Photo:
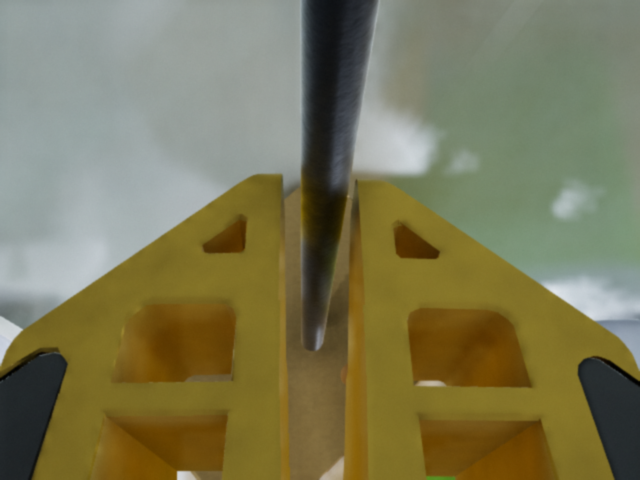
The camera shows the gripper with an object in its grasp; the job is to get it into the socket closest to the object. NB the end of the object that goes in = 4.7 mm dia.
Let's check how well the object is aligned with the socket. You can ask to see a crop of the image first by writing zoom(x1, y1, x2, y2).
zoom(220, 260, 370, 410)
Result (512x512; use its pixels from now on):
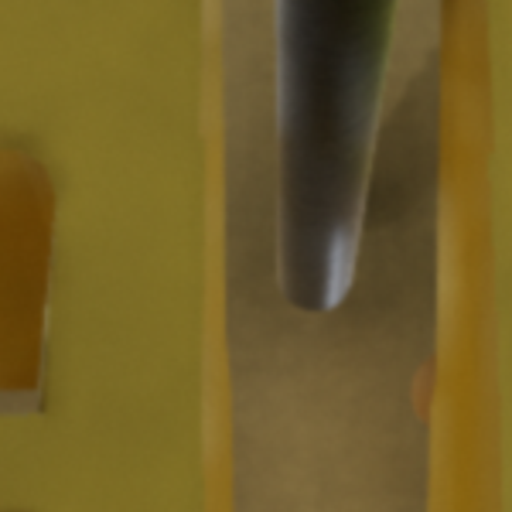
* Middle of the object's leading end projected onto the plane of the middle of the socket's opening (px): (319, 291)
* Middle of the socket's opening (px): (458, 392)
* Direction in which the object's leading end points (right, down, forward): [-0.03, 0.41, 0.91]
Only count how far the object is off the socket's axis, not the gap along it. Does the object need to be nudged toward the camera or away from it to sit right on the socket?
Toward it
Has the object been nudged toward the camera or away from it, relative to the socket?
Away from it
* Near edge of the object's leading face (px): (325, 315)
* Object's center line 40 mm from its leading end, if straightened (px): (199, 1)
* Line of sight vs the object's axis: 16°
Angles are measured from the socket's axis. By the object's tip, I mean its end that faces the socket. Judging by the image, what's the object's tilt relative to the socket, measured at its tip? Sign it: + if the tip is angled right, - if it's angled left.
-8°
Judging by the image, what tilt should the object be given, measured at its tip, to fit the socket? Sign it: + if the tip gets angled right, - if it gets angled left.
8°
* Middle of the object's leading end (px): (314, 279)
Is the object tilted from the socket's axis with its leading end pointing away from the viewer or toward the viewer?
Away
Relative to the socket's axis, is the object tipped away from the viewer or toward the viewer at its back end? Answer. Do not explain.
Toward
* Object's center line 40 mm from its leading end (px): (334, 24)
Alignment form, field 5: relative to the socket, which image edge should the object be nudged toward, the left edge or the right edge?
Right edge
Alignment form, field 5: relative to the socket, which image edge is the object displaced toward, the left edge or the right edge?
Left edge
